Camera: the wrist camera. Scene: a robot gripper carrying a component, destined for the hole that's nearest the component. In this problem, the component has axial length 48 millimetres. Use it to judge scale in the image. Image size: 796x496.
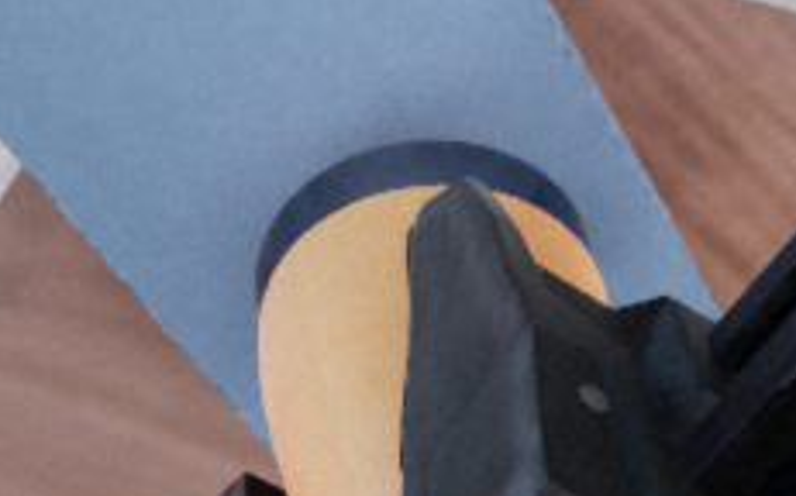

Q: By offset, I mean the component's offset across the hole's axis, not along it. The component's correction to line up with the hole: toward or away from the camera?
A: Away
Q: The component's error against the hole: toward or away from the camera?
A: Toward
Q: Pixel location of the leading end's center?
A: [432, 325]
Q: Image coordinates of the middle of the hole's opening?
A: [425, 285]
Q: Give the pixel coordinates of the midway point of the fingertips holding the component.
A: [425, 411]
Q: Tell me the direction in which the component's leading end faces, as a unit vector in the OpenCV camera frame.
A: [-0.10, -0.51, 0.86]
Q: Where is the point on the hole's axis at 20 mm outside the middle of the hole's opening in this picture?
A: [447, 395]
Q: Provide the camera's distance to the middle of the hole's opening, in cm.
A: 15.5 cm
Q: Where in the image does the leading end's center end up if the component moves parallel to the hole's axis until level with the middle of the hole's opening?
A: [419, 259]
